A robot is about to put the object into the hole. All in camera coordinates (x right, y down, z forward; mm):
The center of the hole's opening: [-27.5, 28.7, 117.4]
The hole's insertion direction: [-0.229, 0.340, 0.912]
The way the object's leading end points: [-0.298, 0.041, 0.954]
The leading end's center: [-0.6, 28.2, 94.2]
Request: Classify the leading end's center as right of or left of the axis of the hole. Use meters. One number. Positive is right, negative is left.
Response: 0.0211

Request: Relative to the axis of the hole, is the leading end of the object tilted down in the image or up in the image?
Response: up

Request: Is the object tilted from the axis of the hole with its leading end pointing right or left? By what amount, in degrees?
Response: left, 4.7 degrees

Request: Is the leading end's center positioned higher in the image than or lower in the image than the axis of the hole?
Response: lower
